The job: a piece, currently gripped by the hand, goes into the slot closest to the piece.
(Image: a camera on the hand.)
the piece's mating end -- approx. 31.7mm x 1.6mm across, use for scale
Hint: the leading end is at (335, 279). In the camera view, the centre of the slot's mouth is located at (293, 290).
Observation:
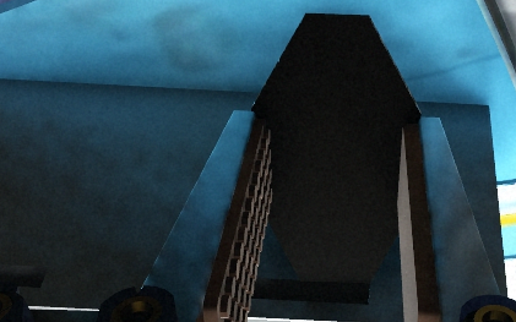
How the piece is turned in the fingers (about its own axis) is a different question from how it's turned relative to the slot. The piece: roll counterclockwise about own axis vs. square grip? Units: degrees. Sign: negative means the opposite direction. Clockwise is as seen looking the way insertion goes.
-1

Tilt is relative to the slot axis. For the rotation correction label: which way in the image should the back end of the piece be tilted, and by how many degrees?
Left, 2°

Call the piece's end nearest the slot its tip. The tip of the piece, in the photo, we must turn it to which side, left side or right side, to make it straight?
right

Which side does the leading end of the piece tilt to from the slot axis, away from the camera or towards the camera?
Towards

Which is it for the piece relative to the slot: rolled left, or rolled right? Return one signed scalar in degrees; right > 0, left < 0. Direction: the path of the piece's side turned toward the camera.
1

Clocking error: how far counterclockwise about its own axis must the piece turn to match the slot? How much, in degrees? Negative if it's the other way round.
-1

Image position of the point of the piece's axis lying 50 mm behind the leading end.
(336, 83)

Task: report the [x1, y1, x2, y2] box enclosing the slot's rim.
[214, 275, 369, 304]

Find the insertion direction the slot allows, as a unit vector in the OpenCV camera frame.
[-0.04, 0.68, 0.73]

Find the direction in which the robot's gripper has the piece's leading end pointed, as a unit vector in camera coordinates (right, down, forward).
[-0.04, 0.88, 0.48]

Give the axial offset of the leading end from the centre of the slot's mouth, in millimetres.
4.2 mm

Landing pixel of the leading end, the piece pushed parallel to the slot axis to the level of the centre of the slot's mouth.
(335, 289)

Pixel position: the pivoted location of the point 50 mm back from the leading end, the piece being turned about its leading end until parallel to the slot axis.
(334, 132)
